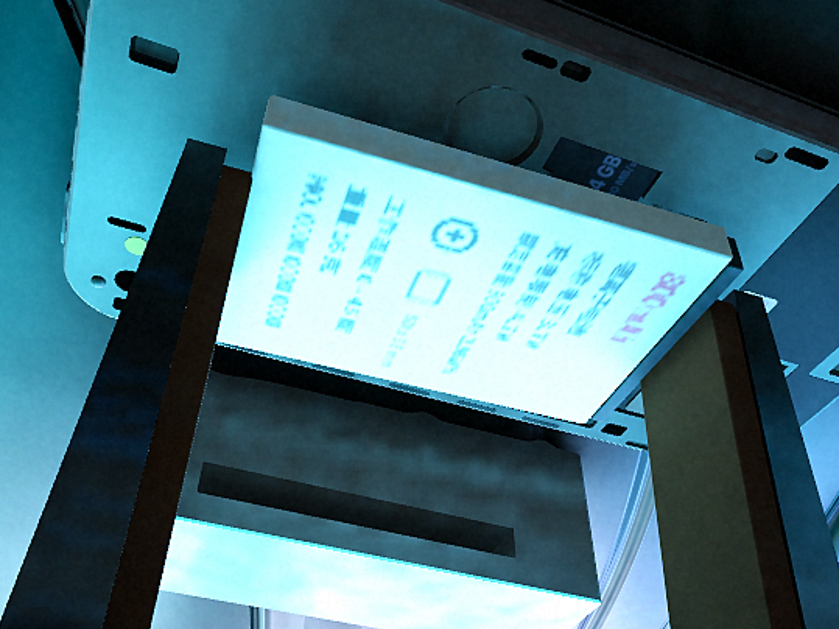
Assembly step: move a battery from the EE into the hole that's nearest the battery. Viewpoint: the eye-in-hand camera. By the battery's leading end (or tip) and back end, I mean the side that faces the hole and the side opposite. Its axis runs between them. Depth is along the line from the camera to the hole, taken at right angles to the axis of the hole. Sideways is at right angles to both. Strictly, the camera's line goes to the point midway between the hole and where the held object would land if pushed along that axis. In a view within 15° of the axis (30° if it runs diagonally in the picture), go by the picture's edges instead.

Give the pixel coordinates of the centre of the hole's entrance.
(365, 511)

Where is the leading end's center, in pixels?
(415, 373)

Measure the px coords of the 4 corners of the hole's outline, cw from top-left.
(203, 461), (513, 528), (515, 558), (196, 492)

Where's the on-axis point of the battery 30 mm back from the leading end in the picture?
(509, 204)

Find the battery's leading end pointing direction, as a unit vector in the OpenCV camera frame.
[-0.31, 0.60, 0.74]

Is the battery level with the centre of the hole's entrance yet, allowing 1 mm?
No

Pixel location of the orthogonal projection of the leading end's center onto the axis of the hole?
(448, 380)

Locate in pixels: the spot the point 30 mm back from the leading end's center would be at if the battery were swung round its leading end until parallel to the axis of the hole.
(519, 196)

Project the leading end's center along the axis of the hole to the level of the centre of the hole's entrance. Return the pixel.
(337, 507)

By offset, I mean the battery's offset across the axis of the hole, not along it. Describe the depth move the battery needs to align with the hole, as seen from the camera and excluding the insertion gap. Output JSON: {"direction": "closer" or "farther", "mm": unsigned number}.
{"direction": "farther", "mm": 2.1}

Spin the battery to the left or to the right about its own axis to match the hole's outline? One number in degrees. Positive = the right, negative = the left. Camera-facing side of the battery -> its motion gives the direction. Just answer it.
0

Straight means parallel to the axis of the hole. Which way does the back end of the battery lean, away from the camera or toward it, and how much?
Toward the camera, 4 degrees.

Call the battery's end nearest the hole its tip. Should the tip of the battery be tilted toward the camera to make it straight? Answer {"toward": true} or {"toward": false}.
{"toward": true}

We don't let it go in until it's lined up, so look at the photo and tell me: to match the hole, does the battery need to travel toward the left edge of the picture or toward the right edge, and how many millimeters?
Toward the right edge, 4.1 mm

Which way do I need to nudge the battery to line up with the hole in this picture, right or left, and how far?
Right, 4.1 mm
